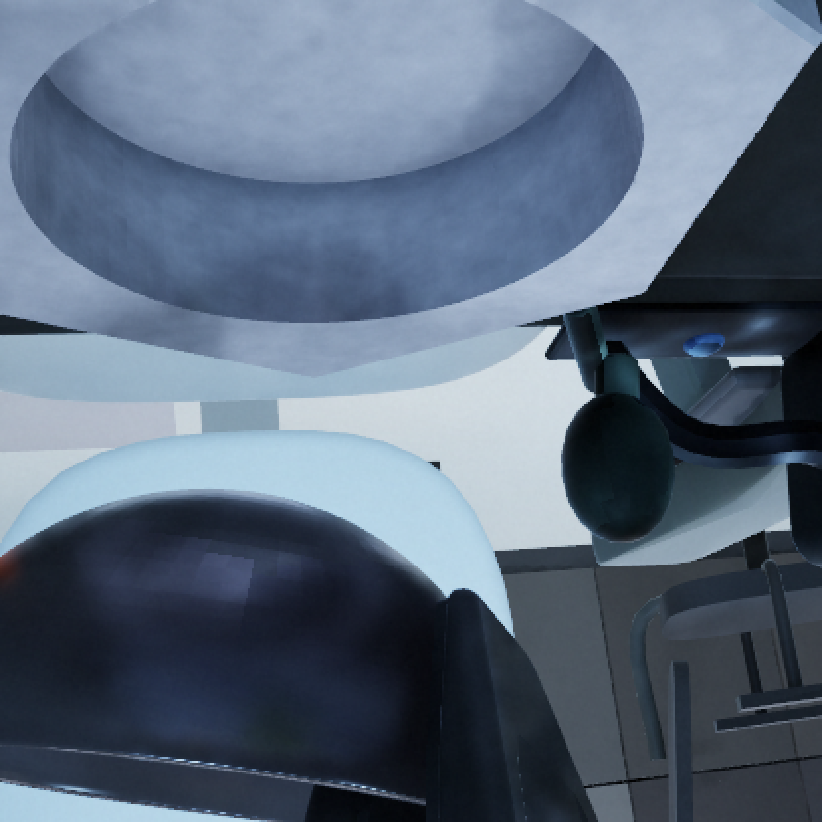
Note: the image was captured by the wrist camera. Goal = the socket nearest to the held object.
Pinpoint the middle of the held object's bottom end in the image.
[265, 506]
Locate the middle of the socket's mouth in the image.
[342, 189]
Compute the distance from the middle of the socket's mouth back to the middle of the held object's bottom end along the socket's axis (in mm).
18.9 mm
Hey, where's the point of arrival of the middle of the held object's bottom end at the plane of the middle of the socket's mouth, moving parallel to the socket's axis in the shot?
[251, 321]
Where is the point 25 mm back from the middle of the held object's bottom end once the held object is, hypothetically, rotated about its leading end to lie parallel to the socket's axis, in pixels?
[287, 781]
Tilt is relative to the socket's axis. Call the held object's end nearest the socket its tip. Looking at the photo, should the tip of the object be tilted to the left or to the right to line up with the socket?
To the left.
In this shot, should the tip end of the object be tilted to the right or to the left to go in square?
It should be tilted to the left.
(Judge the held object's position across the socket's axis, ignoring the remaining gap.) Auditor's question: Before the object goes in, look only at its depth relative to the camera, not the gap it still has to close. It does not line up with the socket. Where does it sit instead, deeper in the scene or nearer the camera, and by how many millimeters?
Deeper in the scene, 22.4 mm
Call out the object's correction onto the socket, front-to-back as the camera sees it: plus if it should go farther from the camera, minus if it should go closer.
-22.4 mm
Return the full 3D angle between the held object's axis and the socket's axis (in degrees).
15°
